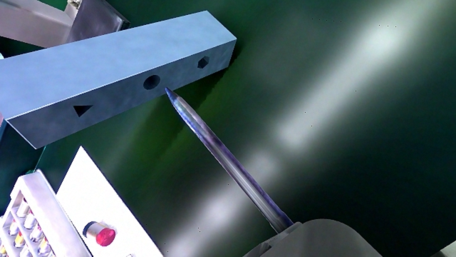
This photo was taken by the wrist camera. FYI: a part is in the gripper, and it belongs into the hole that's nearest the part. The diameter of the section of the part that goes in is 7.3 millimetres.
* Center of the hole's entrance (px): (151, 82)
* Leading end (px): (166, 88)
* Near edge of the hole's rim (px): (147, 77)
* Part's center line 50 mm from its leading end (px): (214, 144)
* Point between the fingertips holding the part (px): (298, 238)
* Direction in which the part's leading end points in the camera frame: [-0.64, -0.71, 0.29]
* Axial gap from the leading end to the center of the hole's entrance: 9.1 mm
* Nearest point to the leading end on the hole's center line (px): (159, 91)
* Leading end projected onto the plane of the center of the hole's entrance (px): (158, 79)
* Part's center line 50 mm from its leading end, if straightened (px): (213, 145)
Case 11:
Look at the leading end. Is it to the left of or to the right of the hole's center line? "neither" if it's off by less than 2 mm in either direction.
Right
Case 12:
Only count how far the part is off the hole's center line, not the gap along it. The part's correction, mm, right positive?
-4.6 mm
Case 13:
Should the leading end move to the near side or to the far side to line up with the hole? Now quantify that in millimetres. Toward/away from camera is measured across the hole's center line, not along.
Near side, 1.5 mm
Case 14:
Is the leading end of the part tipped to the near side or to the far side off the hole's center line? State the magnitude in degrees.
Far side, 1 degree
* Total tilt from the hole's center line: 1 degree
